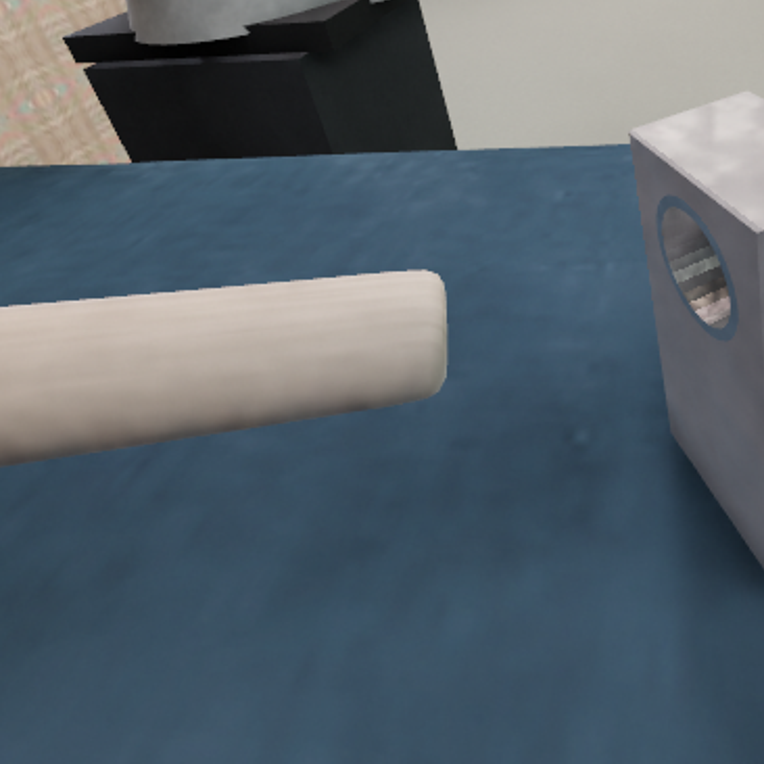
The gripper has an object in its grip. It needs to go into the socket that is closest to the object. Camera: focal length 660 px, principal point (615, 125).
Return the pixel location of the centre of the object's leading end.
(444, 330)
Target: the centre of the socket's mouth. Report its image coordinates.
(693, 267)
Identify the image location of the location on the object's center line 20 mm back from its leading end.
(255, 349)
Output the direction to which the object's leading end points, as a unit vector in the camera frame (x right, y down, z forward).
[0.95, -0.01, 0.32]
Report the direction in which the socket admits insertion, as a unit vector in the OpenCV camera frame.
[0.90, -0.29, 0.33]
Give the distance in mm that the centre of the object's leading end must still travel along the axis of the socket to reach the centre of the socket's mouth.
32.3 mm
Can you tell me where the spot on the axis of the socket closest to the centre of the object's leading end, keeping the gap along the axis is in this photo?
(456, 367)
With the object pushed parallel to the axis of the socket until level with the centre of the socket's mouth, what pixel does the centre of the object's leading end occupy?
(679, 235)
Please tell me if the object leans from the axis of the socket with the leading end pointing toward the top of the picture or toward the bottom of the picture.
Down
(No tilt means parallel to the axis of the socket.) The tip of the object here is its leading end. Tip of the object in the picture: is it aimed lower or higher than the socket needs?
lower
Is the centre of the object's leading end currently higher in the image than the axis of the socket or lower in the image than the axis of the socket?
Higher
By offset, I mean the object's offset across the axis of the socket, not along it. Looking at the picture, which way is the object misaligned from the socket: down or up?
Up
